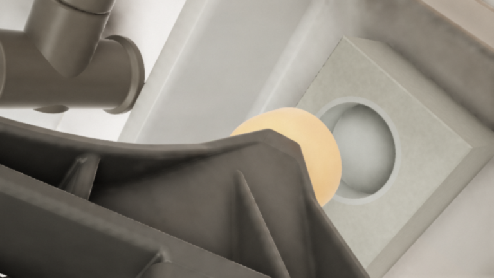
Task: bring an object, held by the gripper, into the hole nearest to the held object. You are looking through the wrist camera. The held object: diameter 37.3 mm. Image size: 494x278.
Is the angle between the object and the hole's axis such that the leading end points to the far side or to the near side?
far side
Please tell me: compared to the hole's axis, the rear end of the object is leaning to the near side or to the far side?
near side
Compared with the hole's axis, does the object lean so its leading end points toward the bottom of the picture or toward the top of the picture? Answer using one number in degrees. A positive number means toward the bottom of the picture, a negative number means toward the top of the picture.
-11
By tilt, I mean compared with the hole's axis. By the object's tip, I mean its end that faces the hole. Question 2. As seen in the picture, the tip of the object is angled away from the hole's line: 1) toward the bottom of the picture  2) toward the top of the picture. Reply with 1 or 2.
2
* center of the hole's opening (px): (350,151)
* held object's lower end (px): (293,159)
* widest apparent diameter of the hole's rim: 97 px
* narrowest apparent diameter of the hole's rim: 85 px
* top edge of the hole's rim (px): (344,102)
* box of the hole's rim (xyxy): [309, 102, 395, 199]
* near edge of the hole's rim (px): (395,145)
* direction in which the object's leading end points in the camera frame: [0.56, -0.23, 0.80]
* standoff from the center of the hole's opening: 37.7 mm
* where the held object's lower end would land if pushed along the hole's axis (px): (349,153)
